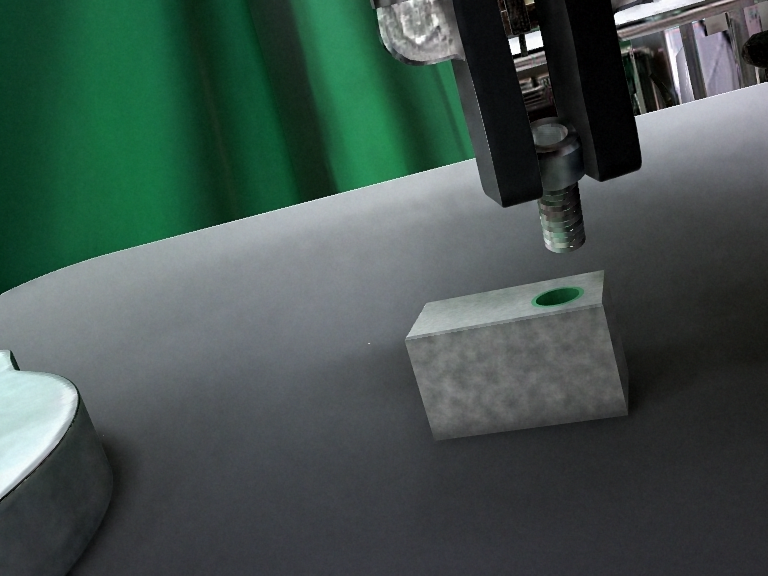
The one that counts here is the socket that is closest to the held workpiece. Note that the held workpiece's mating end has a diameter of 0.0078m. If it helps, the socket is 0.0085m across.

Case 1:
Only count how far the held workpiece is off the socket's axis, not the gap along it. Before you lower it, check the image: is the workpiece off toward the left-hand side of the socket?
No

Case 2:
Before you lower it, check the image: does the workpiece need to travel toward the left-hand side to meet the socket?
Yes

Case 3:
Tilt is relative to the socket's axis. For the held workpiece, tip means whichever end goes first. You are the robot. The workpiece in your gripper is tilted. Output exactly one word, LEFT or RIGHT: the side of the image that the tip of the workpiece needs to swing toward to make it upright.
RIGHT

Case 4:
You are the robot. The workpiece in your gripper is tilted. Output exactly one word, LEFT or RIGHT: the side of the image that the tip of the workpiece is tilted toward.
LEFT

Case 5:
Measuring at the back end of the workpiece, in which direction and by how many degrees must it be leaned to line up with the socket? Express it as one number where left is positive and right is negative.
+3.0°

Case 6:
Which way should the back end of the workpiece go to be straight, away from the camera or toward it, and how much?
Away from the camera, 23.3 degrees.

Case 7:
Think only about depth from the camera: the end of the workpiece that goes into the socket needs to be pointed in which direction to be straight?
Toward the camera

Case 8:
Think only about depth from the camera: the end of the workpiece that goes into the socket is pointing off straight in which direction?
Away from the camera

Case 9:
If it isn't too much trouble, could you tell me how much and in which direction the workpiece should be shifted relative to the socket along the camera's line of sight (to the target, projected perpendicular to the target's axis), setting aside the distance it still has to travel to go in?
3.5 mm toward the camera
